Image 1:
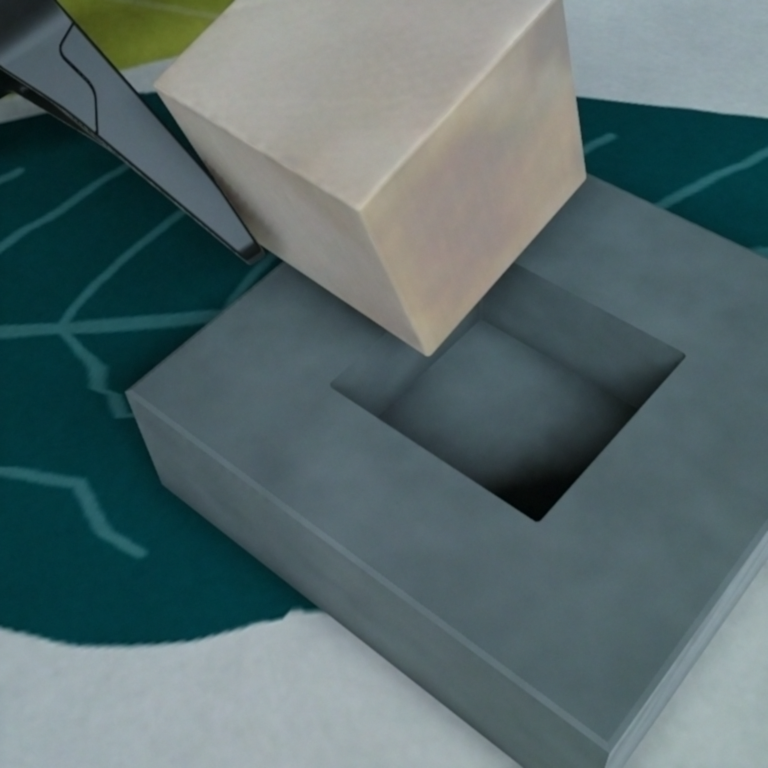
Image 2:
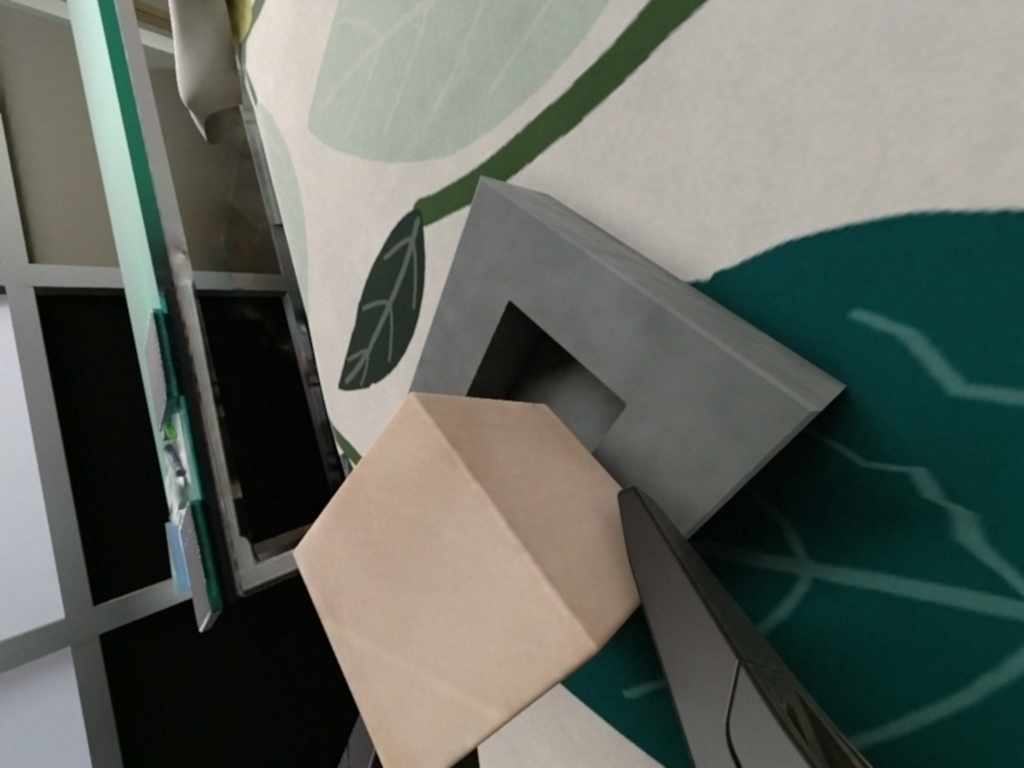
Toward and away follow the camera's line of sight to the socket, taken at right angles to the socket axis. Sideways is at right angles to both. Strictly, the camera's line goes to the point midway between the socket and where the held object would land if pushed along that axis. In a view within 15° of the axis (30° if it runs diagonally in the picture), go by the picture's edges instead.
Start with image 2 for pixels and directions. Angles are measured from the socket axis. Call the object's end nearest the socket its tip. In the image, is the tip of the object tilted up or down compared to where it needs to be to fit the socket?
down
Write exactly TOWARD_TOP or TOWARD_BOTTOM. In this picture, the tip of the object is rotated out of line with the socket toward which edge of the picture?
TOWARD_BOTTOM
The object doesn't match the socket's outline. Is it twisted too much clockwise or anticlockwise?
clockwise
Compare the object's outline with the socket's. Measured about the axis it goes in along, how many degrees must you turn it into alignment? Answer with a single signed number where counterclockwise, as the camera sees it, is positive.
+3 degrees
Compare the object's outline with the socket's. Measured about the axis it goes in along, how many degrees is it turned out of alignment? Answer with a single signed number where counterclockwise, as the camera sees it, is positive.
-3 degrees
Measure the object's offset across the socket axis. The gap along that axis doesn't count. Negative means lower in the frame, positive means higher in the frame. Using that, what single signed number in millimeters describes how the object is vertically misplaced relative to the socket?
-34.3 mm
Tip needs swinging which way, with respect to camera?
Toward the camera.
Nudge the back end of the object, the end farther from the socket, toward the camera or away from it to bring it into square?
Away from it
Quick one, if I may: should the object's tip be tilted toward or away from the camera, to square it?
Toward
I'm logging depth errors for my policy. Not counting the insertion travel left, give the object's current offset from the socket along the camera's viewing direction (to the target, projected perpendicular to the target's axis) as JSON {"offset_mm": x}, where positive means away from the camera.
{"offset_mm": -4.0}
